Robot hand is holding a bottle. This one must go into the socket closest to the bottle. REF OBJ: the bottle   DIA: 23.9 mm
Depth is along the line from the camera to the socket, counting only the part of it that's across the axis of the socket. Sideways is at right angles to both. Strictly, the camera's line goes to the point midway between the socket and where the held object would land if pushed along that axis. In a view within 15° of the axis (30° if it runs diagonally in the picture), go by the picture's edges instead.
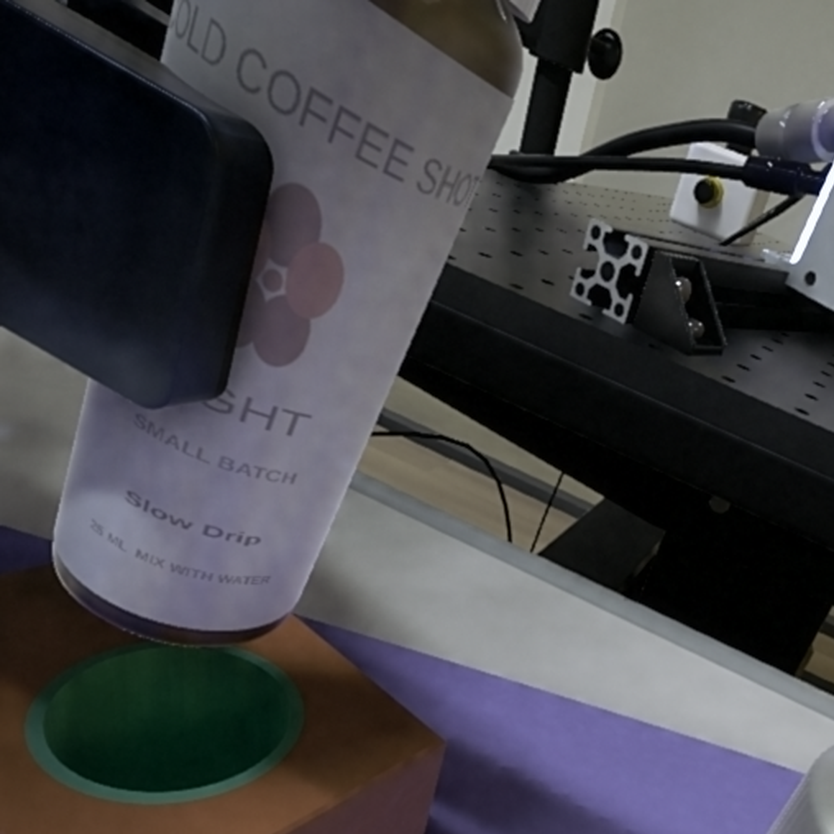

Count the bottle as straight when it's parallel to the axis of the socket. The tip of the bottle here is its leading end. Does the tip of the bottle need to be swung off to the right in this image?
Yes.
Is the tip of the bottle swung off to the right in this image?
No.
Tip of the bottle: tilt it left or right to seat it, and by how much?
Right by 13°
